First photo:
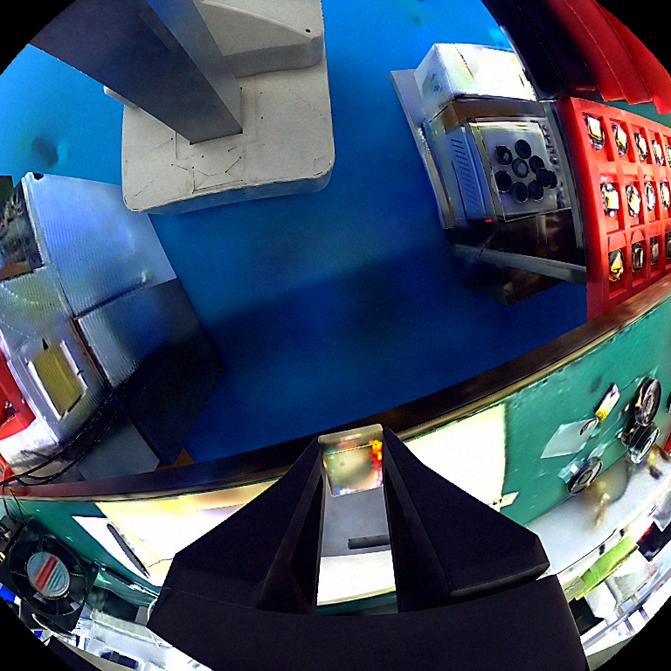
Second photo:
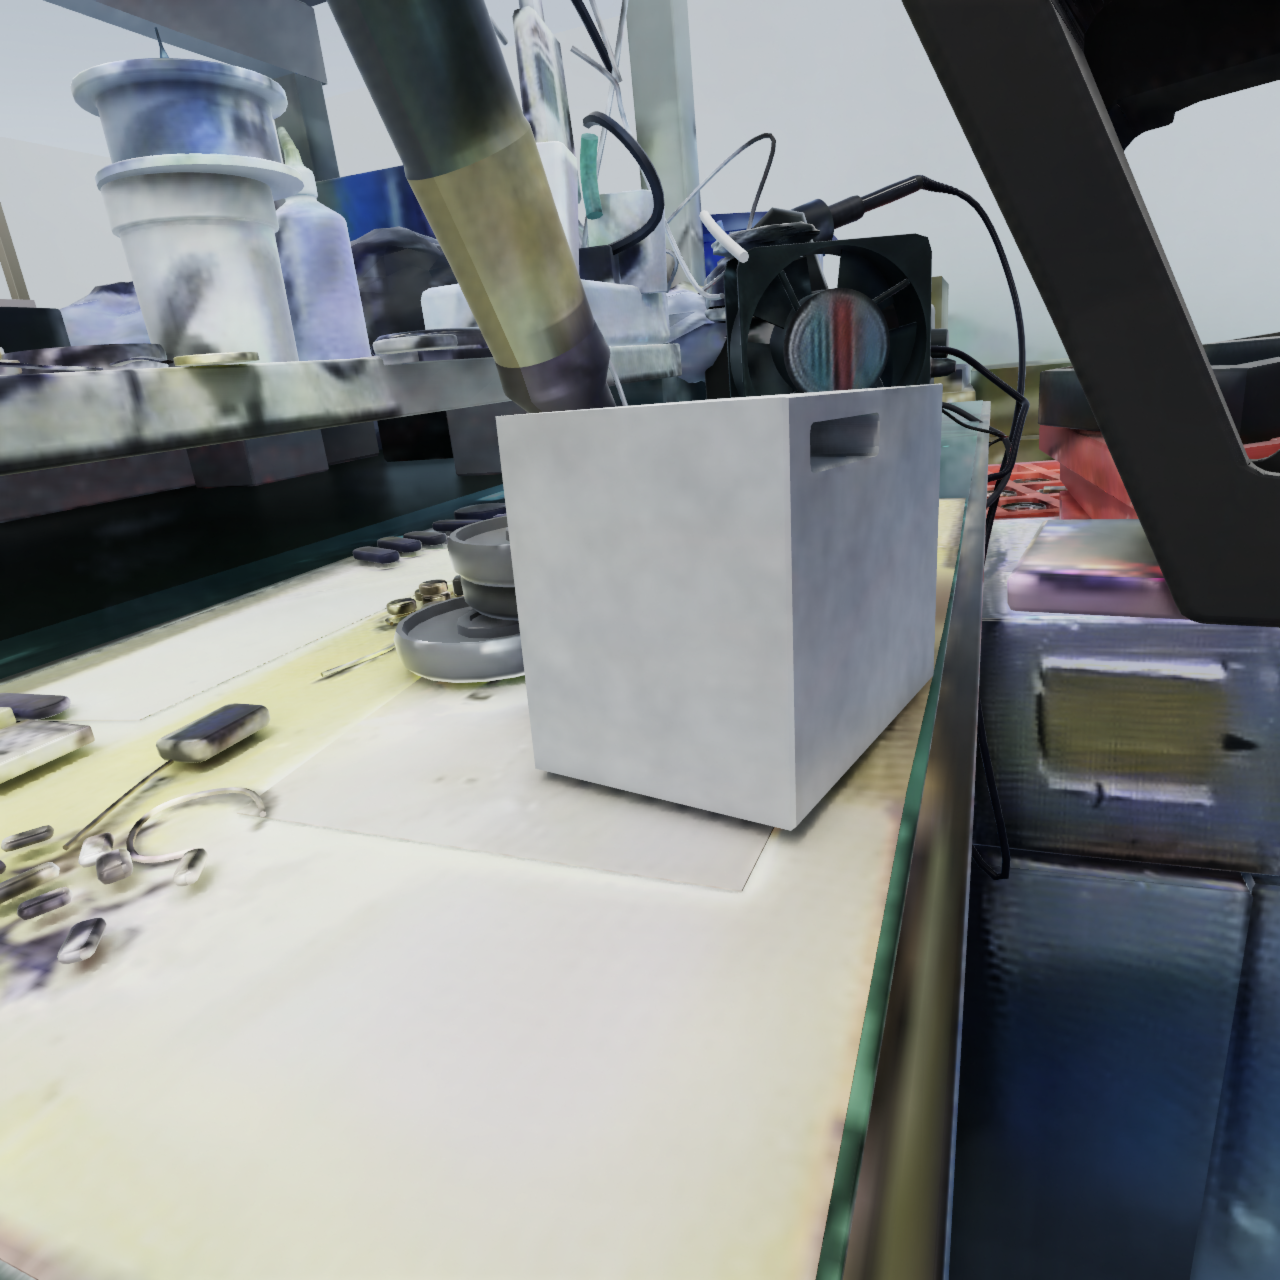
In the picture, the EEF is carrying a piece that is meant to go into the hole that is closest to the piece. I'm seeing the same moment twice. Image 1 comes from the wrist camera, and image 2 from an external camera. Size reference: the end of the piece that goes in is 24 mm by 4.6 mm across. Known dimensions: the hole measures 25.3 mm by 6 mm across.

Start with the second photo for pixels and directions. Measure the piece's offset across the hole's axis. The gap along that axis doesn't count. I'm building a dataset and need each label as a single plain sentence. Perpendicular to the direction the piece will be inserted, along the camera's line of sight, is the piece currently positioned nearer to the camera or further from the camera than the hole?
It is positioned further from the camera.
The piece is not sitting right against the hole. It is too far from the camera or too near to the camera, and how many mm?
Too far from the camera, by 7.1 mm.
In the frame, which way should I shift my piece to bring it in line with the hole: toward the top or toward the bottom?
top
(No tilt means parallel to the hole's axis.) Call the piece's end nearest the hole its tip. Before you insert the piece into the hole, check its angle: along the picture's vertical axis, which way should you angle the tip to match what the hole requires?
Up
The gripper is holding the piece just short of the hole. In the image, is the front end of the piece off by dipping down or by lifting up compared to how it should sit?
down
